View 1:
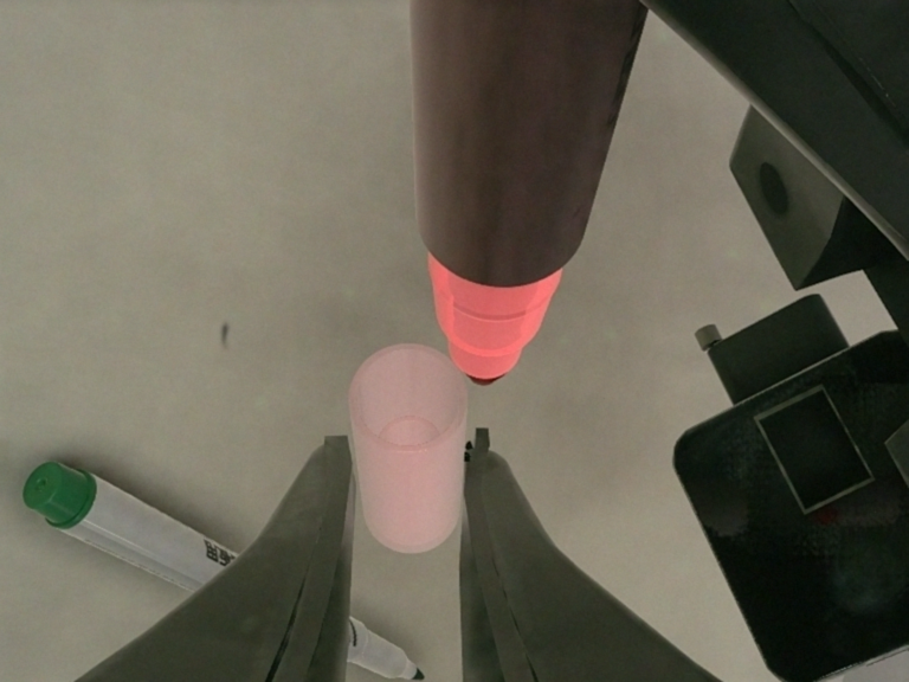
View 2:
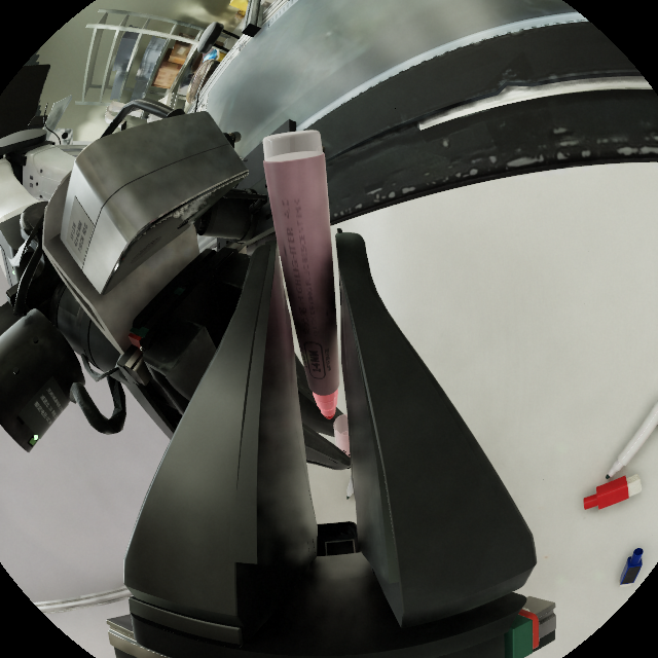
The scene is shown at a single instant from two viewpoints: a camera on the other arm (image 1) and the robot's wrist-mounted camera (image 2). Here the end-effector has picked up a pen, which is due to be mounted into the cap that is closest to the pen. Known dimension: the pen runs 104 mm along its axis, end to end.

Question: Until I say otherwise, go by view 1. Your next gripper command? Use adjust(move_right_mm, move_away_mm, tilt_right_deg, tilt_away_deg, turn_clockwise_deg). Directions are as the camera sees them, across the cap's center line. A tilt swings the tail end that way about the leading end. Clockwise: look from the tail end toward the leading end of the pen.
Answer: adjust(-7.2, 5.3, 0, 0, 0)
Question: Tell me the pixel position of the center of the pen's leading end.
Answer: (484, 375)
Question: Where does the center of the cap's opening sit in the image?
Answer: (408, 396)
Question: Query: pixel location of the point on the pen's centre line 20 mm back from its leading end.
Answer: (499, 262)
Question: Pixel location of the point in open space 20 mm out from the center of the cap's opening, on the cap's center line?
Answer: (405, 310)
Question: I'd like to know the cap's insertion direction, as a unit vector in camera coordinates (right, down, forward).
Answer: [-0.03, 0.43, 0.90]
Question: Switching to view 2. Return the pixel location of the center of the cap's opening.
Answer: (346, 424)
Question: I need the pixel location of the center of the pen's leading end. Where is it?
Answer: (329, 417)
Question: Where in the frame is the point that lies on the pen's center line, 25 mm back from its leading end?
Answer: (324, 385)
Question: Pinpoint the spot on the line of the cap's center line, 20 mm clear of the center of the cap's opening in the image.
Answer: (345, 404)
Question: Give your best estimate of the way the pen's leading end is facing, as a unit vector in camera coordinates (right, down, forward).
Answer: [0.07, 0.72, 0.69]
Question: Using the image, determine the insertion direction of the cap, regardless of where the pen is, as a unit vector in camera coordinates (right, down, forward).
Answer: [0.07, 0.72, 0.69]
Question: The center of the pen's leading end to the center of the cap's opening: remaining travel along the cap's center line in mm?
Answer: 18.5 mm
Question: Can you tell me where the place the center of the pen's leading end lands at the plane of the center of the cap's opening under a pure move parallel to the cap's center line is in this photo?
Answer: (331, 435)
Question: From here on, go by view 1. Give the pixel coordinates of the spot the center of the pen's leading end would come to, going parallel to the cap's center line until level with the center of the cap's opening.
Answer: (475, 447)
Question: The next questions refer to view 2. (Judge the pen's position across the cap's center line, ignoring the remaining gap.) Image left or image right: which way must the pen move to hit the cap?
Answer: Image right
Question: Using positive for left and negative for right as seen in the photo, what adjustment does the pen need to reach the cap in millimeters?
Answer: -7.6 mm
